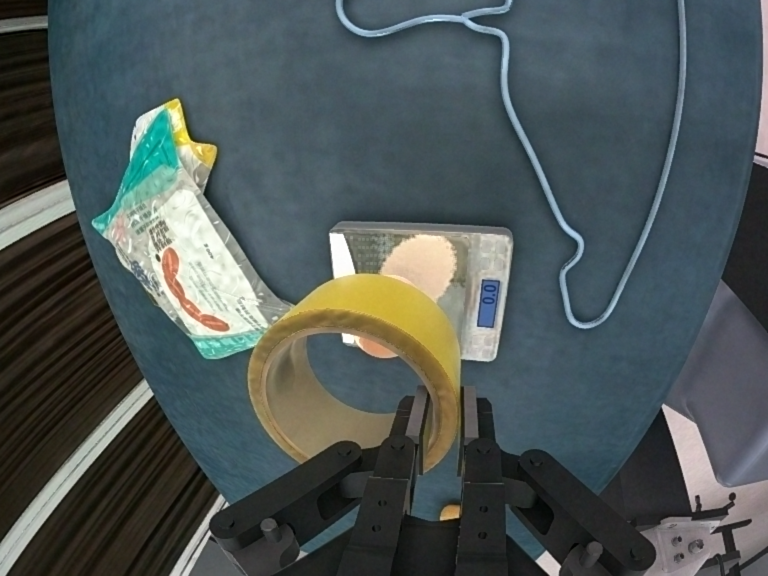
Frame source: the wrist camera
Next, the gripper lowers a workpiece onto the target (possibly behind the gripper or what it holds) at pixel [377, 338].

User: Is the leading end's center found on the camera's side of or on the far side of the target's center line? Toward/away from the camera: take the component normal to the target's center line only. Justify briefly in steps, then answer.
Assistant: Leading end at (371, 358), target at (377, 338)
Gap along the axis ≈ 15.0 mm
Pushed straight on, it lands at (378, 342)
Its miss has a component of 3.1 px away from the camera
Scale that way ≈ 1.22 px/mm
Offset = 3.1 / 1.22 = 2.5 mm
Final answer: Far side
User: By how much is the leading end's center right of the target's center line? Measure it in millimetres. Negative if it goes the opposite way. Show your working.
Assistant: Leading end at (371, 358), target at (377, 338)
Gap along the axis ≈ 15.0 mm
Pushed straight on, it lands at (378, 342)
Its miss has a component of 2.9 px right
Scale that way ≈ 1.65 px/mm
Offset = 2.9 / 1.65 = 1.8 mm
Final answer: 1.8
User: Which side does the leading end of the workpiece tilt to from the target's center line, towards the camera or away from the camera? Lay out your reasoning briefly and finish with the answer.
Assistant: Leading end at (371, 358)
50 mm back along its center line: (346, 409)
If it were straight, that would be at (341, 423)
The difference has a component of 13.0 px towards the camera
At about 1.18 px/mm, that's 13.0 / 1.18 = 11.0 mm
Its tail end leans asin(11.0 / 50) = 13° that way, so its leading end points away from the camera
Final answer: Away
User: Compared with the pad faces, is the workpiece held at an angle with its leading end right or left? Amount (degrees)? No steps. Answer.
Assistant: 0°
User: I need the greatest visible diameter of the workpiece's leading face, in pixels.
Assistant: 174 px
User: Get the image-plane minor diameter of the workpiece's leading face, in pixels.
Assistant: 148 px
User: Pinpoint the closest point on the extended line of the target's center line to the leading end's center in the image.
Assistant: (369, 354)
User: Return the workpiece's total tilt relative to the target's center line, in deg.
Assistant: 13°
